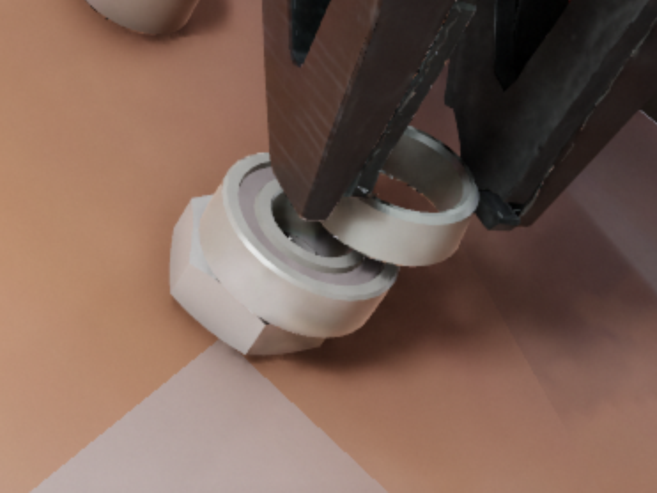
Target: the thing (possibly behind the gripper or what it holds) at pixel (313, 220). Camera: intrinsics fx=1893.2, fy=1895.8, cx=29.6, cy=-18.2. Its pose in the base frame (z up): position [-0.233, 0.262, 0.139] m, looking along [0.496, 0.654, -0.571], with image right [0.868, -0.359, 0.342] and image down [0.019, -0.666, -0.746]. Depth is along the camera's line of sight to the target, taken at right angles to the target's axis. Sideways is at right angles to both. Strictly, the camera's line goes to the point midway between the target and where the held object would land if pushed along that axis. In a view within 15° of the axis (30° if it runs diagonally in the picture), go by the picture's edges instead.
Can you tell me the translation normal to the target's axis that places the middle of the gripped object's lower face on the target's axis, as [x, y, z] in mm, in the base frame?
[-6.7, 2.1, 0.0]
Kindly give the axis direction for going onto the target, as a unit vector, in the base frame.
[0.00, 0.00, -1.00]
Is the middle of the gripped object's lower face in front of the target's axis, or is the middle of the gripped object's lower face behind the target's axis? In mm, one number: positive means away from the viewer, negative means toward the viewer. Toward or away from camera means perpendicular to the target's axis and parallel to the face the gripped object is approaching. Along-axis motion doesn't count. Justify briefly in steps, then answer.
Lower end at [381, 215], target at [313, 220]
Gap along the axis ≈ 2.7 mm
Pushed straight on, it lands at [370, 231]
Its miss has a component of 21.6 px away from the viewer
Scale that way ≈ 5.43 px/mm
Offset = 21.6 / 5.43 = 4.0 mm
=> 4.0
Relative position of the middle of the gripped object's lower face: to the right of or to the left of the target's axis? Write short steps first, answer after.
Lower end at [381, 215], target at [313, 220]
Gap along the axis ≈ 2.7 mm
Pushed straight on, it lands at [370, 231]
Its miss has a component of 53.8 px to the right
Scale that way ≈ 9.26 px/mm
Offset = 53.8 / 9.26 = 5.8 mm
=> Right
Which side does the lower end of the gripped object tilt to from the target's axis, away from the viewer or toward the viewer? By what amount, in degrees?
1° toward
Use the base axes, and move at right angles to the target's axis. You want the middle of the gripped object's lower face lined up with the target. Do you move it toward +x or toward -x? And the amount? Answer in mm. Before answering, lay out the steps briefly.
Move to the right ≈ -5.8 mm, along [0.62, -0.78, 0.00]
Move away from the viewer ≈ -4.0 mm, along [0.78, 0.62, 0.00]
x: -5.8 × 0.62 + -4.0 × 0.78 = -6.7 mm
=> 6.7 mm -x
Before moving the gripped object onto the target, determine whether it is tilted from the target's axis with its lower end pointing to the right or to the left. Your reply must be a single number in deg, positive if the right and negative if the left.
8
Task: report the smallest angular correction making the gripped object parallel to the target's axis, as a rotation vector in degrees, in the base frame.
[7, 4, 0]
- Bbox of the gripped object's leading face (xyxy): [305, 163, 458, 269]
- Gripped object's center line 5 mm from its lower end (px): [396, 180]
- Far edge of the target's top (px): [346, 172]
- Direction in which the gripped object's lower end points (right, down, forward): [-0.23, 0.82, 0.52]
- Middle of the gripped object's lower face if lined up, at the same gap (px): [324, 203]
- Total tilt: 8°
